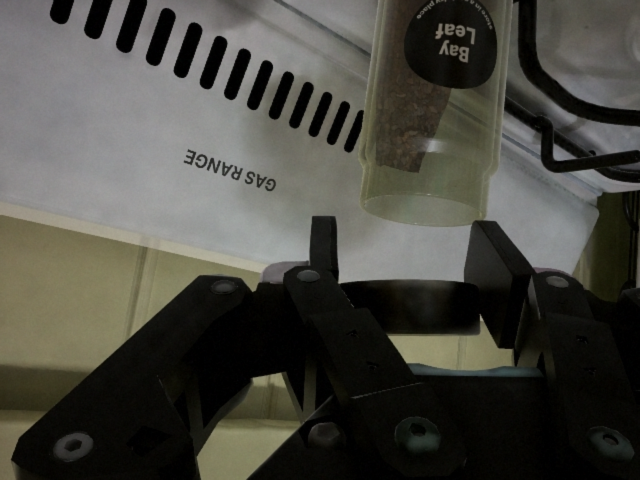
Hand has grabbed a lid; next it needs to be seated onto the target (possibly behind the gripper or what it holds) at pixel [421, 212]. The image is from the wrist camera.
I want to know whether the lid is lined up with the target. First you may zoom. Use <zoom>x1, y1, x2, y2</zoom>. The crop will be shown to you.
<zoom>230, 160, 520, 450</zoom>
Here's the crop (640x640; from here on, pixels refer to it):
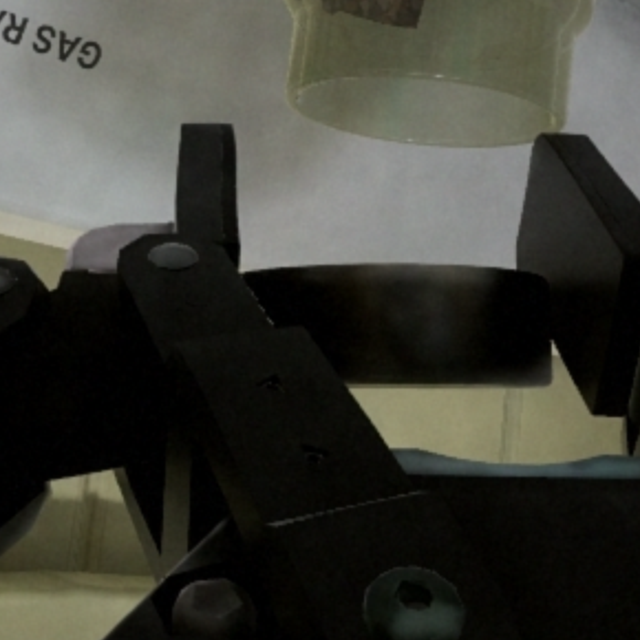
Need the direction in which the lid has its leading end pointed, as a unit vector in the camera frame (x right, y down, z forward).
[0.01, -0.98, 0.18]
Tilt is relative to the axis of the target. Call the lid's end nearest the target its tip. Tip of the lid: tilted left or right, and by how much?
Left by 7°
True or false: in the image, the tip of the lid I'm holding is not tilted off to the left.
False
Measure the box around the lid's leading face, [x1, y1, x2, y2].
[218, 262, 548, 294]
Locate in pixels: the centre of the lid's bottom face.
[380, 280]
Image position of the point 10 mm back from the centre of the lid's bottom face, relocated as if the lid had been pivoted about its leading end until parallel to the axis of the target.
[371, 354]
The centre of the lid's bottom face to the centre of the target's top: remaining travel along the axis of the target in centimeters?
2.3 cm
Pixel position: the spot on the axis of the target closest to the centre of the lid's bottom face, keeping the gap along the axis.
[404, 283]
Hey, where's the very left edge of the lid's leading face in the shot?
[219, 281]
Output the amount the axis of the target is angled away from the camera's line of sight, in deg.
76
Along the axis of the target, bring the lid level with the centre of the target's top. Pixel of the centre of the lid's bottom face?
[399, 114]
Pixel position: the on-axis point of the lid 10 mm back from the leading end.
[381, 355]
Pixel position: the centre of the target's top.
[422, 116]
